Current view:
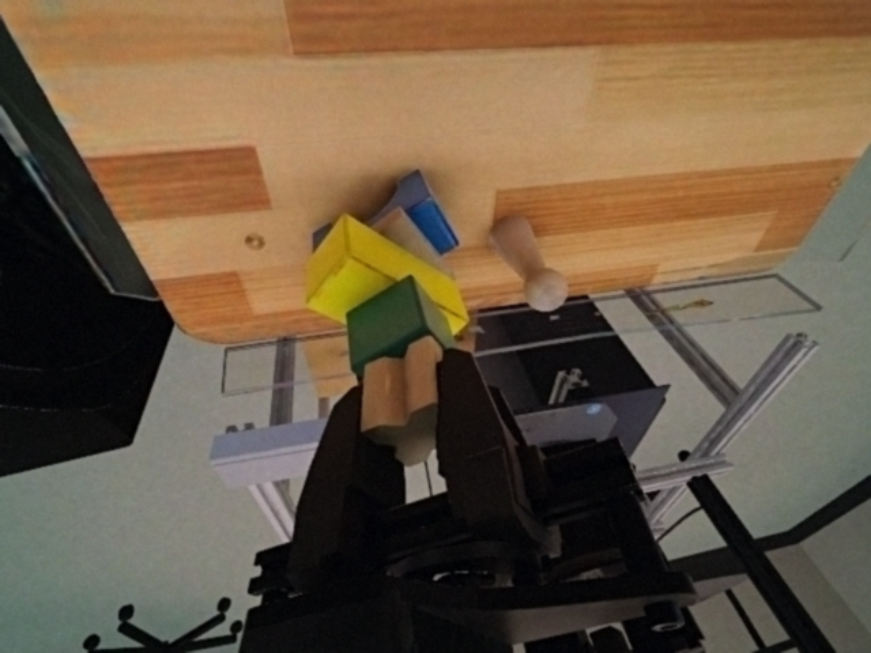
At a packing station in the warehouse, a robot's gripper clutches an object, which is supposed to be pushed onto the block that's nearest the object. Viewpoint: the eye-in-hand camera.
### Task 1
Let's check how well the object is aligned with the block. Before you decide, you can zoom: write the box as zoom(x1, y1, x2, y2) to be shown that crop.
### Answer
zoom(310, 250, 530, 470)
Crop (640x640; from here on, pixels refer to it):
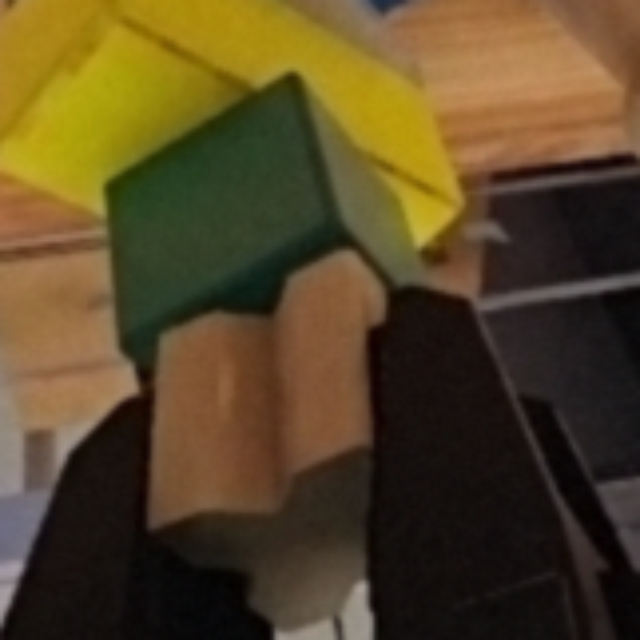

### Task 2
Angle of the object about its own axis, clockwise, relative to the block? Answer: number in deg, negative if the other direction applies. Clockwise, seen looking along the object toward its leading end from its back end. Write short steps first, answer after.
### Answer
Across its leading end, its midline runs from [221, 393] to [408, 311]
Matched to the block, that would run from [219, 392] to [409, 312]
So it's rolled about 1° counterclockwise
Answer: -1

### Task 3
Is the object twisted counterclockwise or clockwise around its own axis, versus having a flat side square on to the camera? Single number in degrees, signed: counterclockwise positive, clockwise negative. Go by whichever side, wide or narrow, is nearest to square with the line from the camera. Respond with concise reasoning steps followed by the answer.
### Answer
Across its leading end, its midline runs from [221, 393] to [408, 311]
Square to the camera, that would run from [201, 358] to [421, 348]
So it's rolled about 31° counterclockwise
Answer: +31

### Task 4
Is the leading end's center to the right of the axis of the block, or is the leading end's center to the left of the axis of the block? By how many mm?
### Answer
right, 2.1 mm

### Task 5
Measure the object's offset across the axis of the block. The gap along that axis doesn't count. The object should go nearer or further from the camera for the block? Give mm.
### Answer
Further, 3.8 mm.

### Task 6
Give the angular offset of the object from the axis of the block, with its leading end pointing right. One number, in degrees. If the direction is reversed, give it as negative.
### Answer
+8

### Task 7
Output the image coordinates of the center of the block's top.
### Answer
[294, 357]

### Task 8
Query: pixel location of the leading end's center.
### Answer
[311, 353]

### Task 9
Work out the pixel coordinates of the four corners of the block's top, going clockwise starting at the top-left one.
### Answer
[112, 354], [341, 225], [458, 360], [254, 467]

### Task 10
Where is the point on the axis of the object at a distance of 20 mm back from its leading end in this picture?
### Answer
[318, 506]

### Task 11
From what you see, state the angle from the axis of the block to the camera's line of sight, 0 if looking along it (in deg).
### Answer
50 degrees

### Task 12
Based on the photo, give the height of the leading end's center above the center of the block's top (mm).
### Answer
3.3 mm

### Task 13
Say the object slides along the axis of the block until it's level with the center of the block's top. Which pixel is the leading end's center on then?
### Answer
[306, 331]
